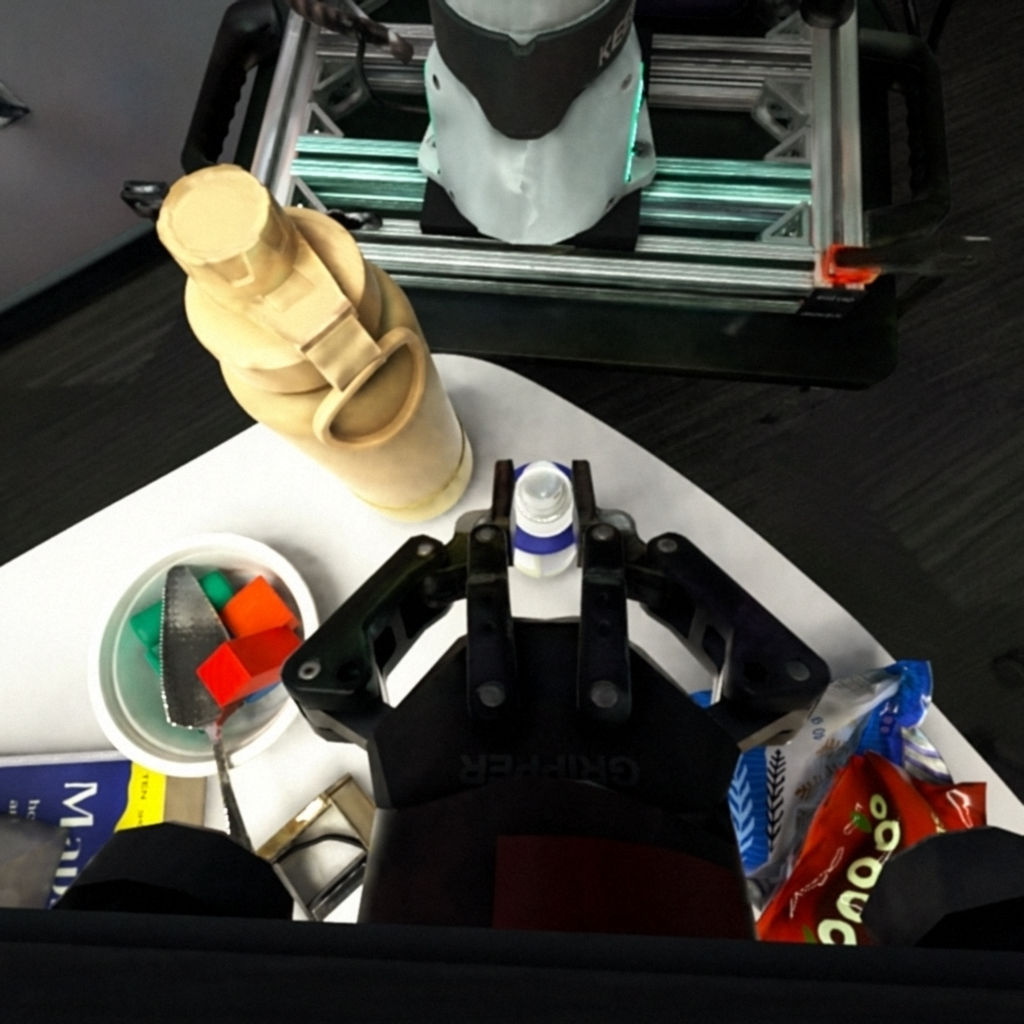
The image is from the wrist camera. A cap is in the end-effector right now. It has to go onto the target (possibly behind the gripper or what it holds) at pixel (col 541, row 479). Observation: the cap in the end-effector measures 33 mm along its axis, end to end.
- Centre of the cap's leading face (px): (543, 503)
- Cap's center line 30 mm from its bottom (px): (543, 495)
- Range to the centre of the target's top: 22.7 cm
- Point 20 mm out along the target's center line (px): (542, 465)
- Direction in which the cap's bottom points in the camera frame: [0.06, 0.09, 0.99]
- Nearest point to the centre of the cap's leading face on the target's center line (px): (541, 476)
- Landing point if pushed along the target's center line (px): (543, 505)

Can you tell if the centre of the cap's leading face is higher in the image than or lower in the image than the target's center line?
Lower

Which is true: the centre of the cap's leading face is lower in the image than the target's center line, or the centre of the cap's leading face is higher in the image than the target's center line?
Lower

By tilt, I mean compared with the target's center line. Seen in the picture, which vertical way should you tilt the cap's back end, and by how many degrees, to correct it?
Up, 7°

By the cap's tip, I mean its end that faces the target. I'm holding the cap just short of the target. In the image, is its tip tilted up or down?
Up
